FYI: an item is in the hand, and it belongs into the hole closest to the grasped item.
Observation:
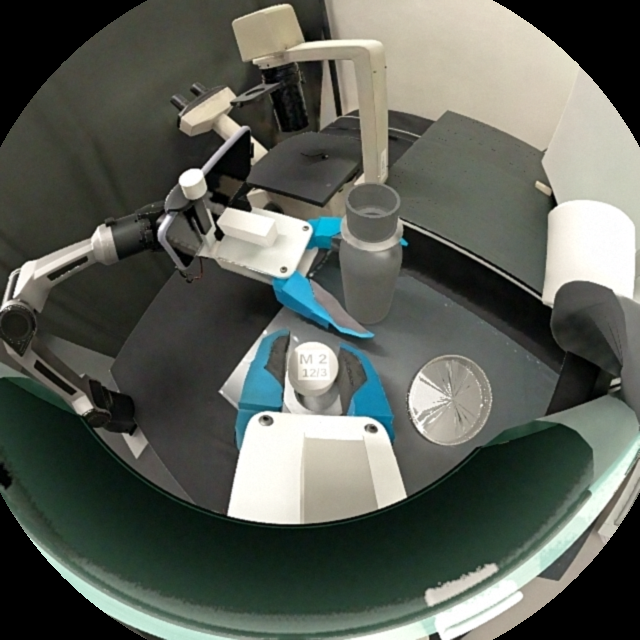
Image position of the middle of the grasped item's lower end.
(311, 373)
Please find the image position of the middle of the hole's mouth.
(316, 388)
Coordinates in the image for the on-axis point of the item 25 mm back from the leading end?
(313, 365)
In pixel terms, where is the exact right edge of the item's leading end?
(334, 374)
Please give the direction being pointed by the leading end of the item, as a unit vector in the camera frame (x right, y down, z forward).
[-0.09, 0.44, 0.89]
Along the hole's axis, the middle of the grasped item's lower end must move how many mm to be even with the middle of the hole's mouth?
Unclear when looking along the axis: roughly 2 to 27 mm. A side view would settle it.
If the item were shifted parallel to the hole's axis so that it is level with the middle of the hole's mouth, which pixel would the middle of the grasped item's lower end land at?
(315, 376)
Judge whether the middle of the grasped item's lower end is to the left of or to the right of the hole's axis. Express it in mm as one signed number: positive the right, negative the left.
-1.3
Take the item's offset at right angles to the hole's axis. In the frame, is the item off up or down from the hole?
up
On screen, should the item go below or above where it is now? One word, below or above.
below
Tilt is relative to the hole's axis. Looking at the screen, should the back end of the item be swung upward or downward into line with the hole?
downward
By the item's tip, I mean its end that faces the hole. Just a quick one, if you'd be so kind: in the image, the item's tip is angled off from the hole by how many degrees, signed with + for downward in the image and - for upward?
+5.1°
